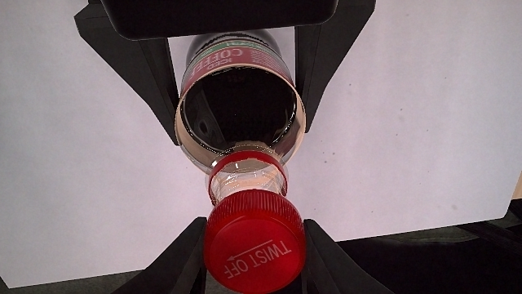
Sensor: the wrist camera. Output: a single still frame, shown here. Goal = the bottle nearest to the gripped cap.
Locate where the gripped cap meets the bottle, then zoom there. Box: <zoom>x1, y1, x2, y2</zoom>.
<zoom>150, 100, 320, 270</zoom>
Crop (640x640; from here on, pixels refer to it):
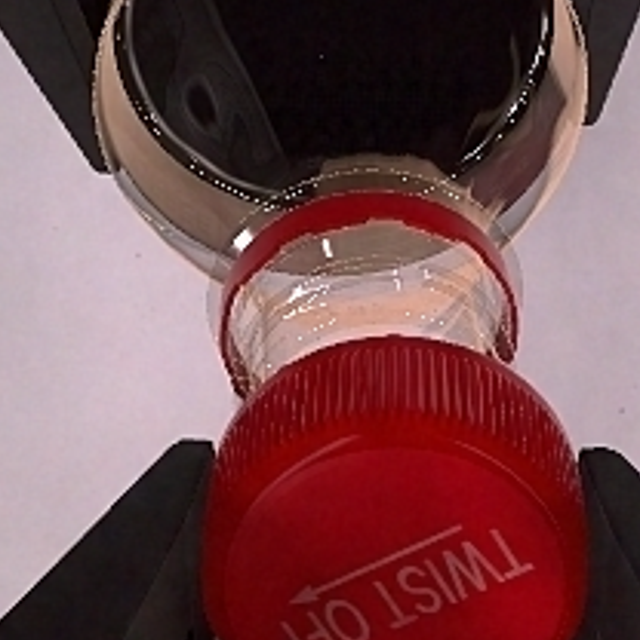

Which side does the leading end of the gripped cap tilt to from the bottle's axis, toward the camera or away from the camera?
away

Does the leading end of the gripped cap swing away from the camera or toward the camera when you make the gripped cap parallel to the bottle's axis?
toward

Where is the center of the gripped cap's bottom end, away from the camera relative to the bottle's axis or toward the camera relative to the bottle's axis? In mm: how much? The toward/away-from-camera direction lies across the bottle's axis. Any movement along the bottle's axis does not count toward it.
toward, 6.9 mm

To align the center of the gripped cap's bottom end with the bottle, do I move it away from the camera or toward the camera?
away
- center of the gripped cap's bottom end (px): (395, 491)
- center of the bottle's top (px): (378, 416)
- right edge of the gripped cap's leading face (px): (578, 476)
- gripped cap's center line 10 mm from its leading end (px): (395, 569)
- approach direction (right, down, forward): [-0.10, -0.54, 0.84]
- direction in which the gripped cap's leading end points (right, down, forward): [-0.01, -0.39, 0.92]
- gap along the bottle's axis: 16.7 mm
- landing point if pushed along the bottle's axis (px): (379, 359)
